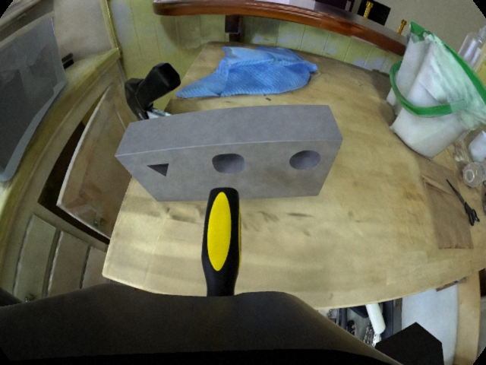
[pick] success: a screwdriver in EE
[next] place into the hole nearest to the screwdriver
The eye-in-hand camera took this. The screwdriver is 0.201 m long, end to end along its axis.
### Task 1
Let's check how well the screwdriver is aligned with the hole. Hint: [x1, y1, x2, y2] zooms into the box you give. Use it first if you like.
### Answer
[110, 60, 370, 320]
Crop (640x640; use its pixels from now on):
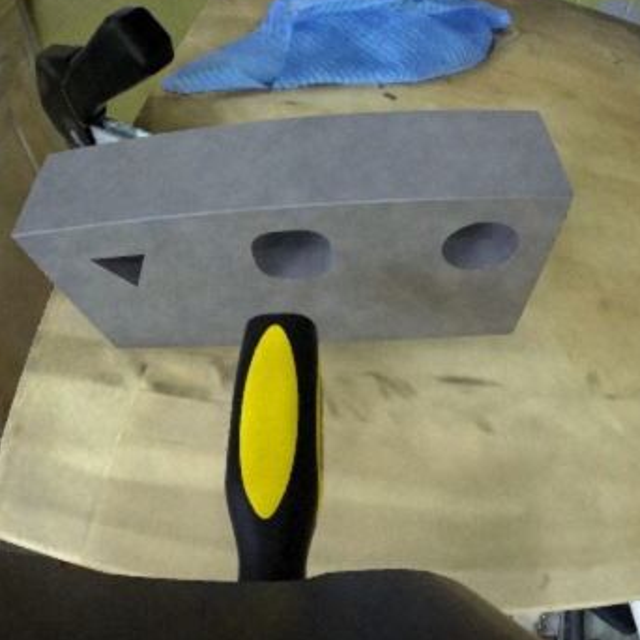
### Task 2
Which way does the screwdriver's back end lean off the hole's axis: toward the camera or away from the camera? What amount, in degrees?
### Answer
0 deg
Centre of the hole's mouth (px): (292, 255)
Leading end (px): (283, 324)
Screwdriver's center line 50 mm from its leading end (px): (275, 482)
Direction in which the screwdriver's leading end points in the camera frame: [0.01, -0.86, 0.52]
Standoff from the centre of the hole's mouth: 28.9 mm
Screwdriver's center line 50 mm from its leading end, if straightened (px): (276, 482)
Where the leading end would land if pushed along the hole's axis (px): (287, 250)
